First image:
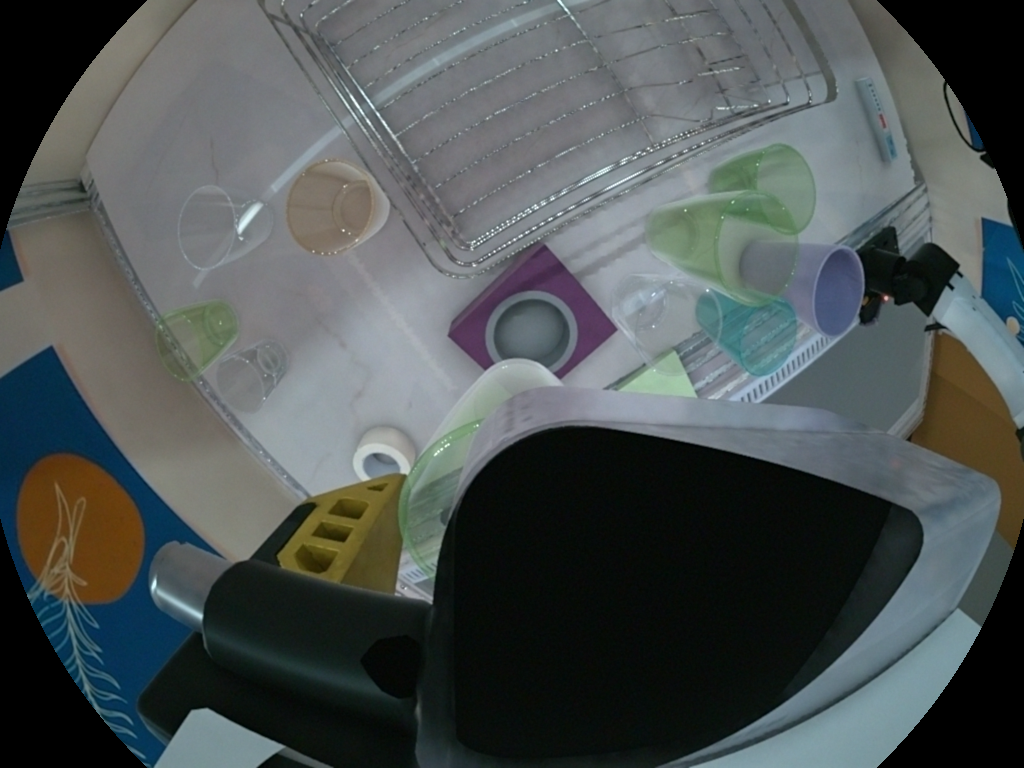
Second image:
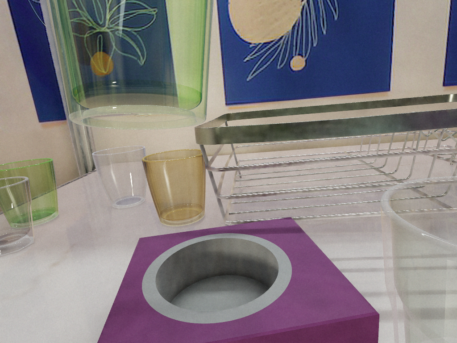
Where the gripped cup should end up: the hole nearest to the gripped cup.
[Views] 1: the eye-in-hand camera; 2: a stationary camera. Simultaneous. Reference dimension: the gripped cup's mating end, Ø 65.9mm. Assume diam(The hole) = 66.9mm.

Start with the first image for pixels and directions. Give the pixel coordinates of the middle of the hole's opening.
(532, 336)
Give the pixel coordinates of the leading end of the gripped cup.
(517, 401)
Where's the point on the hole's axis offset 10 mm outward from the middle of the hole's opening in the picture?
(533, 340)
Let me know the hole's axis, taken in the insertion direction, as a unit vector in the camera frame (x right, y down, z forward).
[-0.07, -0.43, 0.90]
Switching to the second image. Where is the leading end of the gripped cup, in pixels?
(142, 123)
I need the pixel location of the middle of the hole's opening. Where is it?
(217, 266)
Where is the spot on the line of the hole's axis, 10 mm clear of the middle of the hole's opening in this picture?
(215, 250)
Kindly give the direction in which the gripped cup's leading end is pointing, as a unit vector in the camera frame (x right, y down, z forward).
[0.04, 1.00, 0.05]
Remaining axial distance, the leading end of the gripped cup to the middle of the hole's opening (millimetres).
81.6 mm
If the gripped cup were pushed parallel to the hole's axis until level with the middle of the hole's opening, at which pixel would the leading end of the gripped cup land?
(167, 275)
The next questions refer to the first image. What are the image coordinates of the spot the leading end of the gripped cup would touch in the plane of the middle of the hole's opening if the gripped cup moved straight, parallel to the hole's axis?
(509, 357)
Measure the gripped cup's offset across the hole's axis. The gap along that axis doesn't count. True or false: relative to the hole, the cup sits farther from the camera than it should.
True
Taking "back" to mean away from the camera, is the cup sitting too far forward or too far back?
too far back
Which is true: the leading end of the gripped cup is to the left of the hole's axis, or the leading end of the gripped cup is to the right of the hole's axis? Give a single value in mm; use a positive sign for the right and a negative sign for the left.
-24.1
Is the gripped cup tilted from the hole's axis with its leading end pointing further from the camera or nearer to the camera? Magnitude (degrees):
11.1 degrees further
